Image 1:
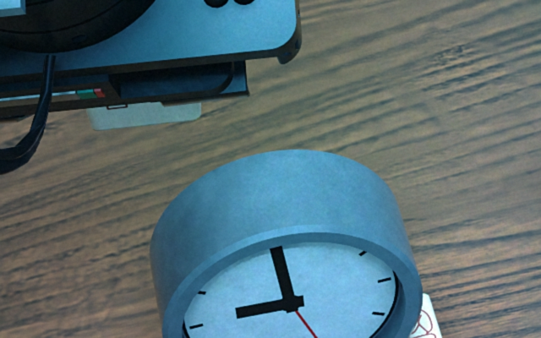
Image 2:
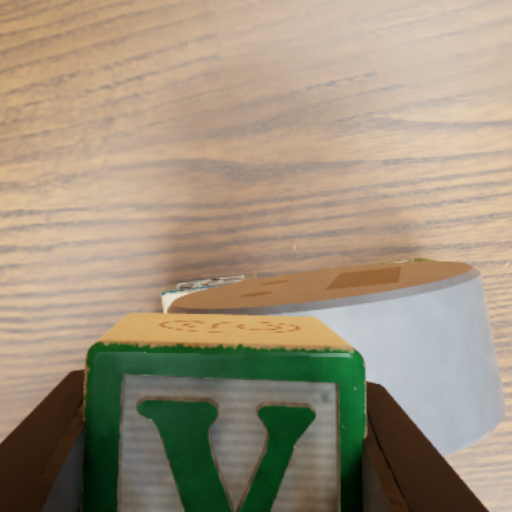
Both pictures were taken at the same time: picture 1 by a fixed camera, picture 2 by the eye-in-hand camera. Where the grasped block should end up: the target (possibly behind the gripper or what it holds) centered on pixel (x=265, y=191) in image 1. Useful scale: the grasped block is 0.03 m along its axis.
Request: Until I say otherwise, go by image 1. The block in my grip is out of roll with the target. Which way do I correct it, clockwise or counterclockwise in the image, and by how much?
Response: Counterclockwise, by 8.8°.
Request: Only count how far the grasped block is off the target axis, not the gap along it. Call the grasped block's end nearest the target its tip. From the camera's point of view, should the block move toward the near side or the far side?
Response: Toward the near side.
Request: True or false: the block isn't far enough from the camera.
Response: False
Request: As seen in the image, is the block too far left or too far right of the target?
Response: Too far left
